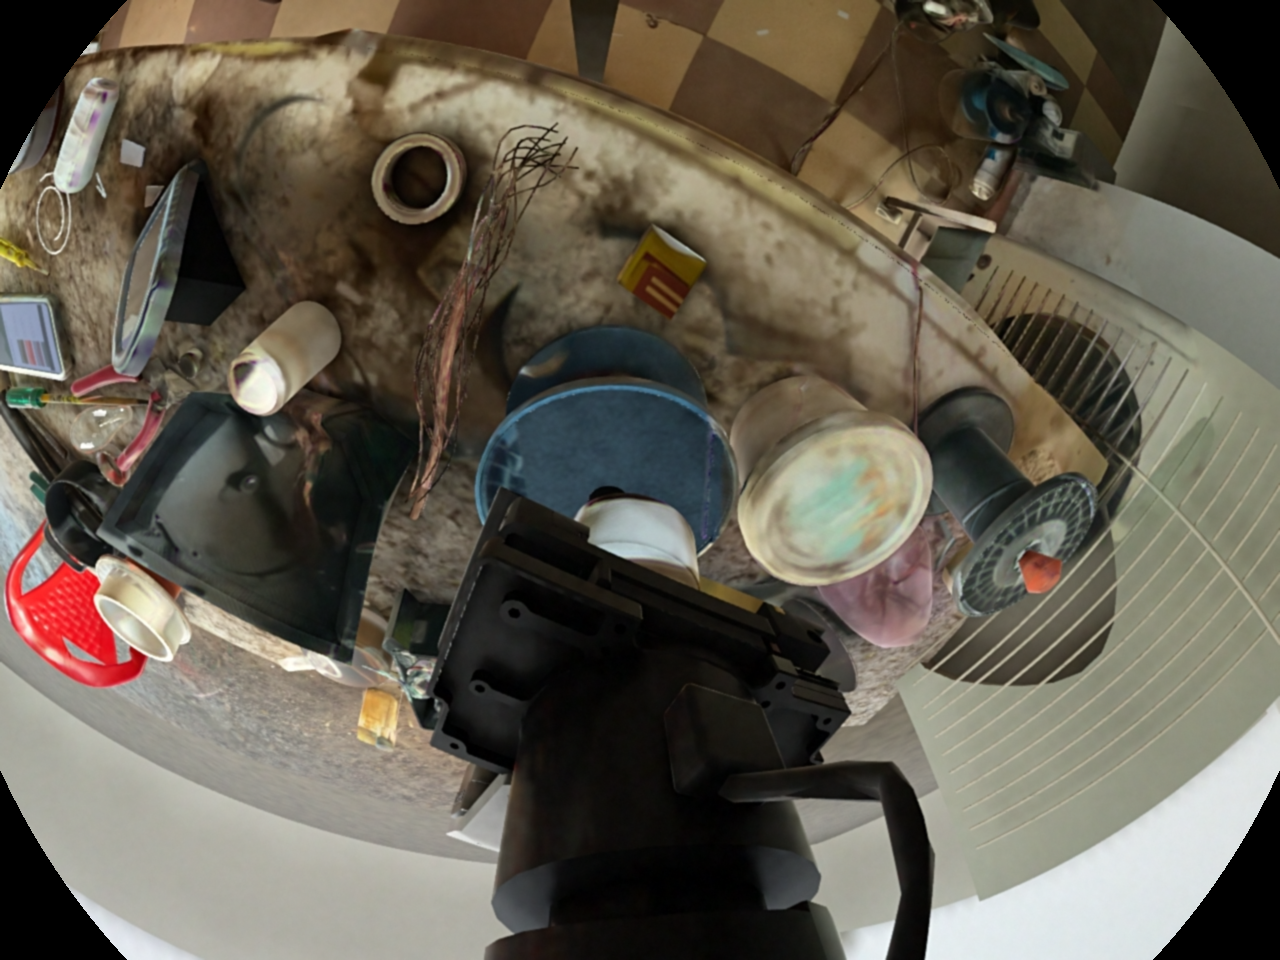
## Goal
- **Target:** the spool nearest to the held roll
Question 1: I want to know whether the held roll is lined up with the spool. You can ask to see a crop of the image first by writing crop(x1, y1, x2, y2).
crop(330, 160, 890, 720)
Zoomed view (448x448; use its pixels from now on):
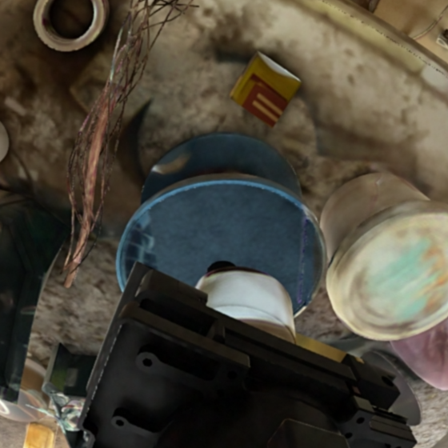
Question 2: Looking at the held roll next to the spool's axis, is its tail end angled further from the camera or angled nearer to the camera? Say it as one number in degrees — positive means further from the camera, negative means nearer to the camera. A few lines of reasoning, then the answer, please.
Leading end at (241, 305)
10 mm back along its center line: (238, 318)
If it were straight, that would be at (243, 319)
The difference has a component of 0.6 px nearer to the camera
At about 1.32 px/mm, that's 0.6 / 1.32 = 0.5 mm
Its tail end leans asin(0.5 / 10) = 3° that way, so its leading end points further from the camera
Final answer: -3
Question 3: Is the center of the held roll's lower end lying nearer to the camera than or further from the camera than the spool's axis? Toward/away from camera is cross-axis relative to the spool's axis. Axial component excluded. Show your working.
Leading end at (241, 305), spool at (223, 273)
Gap along the axis ≈ 38.2 mm
Pushed straight on, it lands at (236, 259)
Its miss has a component of 12.3 px nearer to the camera
Scale that way ≈ 1.26 px/mm
Offset = 12.3 / 1.26 = 9.8 mm
Final answer: nearer
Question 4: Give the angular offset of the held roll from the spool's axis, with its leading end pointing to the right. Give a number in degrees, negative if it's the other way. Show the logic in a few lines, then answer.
Leading end at (241, 305)
10 mm back along its center line: (238, 318)
If it were straight, that would be at (243, 319)
The difference has a component of 4.4 px to the left
At about 1.97 px/mm, that's 4.4 / 1.97 = 2.2 mm
Its tail end leans asin(2.2 / 10) = 13° that way, so its leading end points to the right
Final answer: 13
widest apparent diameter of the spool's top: 202 px
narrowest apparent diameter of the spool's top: 154 px
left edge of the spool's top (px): (123, 282)
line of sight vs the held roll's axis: 44°
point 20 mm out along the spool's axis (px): (225, 295)
